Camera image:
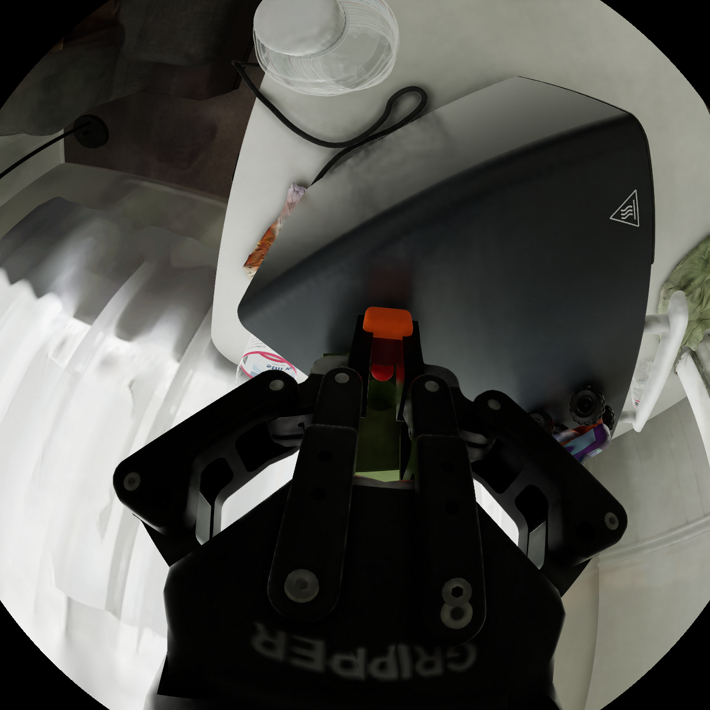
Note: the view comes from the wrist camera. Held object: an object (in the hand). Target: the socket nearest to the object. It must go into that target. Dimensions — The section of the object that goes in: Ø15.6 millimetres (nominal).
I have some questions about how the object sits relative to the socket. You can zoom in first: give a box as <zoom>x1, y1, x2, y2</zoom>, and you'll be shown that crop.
<zoom>330, 310, 470, 450</zoom>
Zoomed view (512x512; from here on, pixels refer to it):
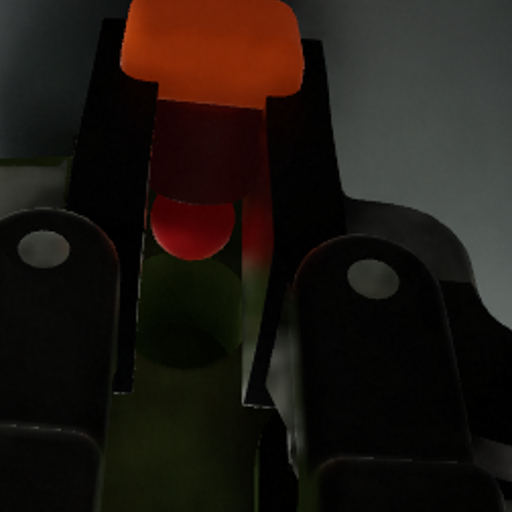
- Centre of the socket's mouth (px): (183,308)
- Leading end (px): (188,252)
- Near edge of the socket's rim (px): (174,368)
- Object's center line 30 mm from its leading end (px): (215,21)
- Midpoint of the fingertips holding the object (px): (203,98)
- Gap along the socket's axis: 8.2 mm
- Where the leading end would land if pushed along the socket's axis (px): (183,288)

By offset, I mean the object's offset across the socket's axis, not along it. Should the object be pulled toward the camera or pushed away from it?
pulled

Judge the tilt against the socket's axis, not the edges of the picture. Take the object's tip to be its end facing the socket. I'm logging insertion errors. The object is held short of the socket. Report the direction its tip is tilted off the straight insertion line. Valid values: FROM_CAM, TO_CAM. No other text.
TO_CAM

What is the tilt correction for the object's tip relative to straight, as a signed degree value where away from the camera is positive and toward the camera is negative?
+22°
